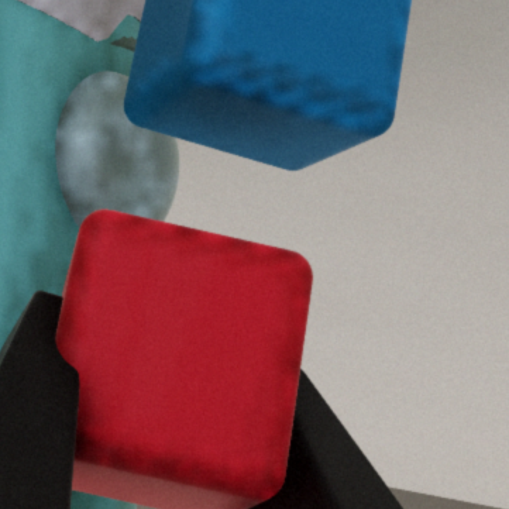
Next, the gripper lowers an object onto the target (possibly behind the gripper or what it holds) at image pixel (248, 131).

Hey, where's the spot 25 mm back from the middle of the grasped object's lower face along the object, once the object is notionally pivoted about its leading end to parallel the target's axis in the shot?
[141, 483]
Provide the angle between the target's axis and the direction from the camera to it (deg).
72.3°
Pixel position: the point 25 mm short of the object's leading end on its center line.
[143, 481]
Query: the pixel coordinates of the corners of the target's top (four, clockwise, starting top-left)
[119, 125], [189, 75], [393, 138], [297, 177]
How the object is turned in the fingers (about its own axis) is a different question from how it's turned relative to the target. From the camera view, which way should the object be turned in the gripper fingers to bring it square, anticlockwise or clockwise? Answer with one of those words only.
clockwise
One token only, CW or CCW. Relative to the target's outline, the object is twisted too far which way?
CCW
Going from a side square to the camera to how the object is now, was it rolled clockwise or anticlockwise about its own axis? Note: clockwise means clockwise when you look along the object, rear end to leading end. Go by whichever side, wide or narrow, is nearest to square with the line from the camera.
clockwise
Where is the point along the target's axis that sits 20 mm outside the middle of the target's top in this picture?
[219, 292]
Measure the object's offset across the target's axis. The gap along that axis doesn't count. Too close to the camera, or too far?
Too close.
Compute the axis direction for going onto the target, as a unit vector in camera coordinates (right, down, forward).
[0.20, -0.94, 0.27]
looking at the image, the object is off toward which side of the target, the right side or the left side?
the left side
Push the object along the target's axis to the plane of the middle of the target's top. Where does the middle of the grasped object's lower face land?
[212, 112]
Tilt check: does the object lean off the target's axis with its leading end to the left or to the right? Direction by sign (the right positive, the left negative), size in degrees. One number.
-0.5
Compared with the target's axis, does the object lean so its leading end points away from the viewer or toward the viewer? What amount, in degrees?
away, 7.1°
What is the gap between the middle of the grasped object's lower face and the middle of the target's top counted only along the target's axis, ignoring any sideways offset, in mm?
18 mm
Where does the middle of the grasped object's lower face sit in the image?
[184, 260]
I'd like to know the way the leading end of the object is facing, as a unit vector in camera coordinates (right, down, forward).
[0.20, -0.90, 0.38]
